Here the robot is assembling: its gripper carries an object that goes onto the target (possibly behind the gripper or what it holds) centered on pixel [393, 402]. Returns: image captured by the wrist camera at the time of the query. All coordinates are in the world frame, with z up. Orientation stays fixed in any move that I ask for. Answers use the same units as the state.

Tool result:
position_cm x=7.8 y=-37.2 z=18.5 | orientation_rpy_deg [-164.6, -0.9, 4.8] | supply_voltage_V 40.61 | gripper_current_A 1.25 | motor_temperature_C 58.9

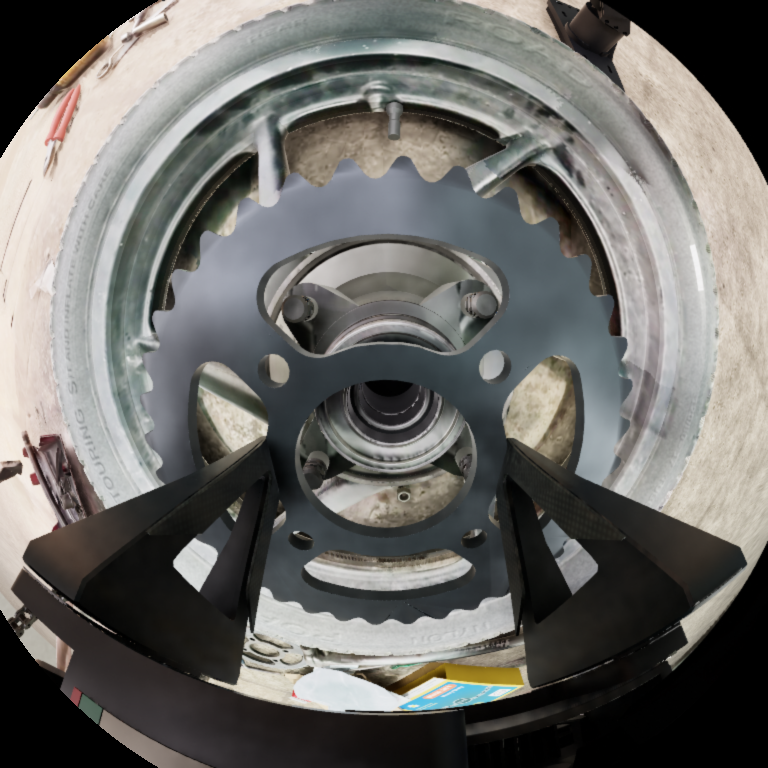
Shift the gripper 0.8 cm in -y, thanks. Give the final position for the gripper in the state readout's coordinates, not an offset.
x=7.8 y=-38.0 z=18.5

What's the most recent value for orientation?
[-164.6, -0.9, 4.8]
